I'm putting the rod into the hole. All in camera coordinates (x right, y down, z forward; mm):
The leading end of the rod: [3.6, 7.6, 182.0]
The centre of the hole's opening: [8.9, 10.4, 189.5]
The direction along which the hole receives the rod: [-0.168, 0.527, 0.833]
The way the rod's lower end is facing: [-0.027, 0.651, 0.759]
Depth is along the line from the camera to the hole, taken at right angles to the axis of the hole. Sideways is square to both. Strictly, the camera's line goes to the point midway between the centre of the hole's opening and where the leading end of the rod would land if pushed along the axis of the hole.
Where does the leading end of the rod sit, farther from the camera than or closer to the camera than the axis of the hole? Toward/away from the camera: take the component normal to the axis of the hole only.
closer

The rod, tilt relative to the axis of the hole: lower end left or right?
right

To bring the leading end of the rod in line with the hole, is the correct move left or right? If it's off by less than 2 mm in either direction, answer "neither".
right

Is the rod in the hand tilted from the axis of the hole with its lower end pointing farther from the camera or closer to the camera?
closer
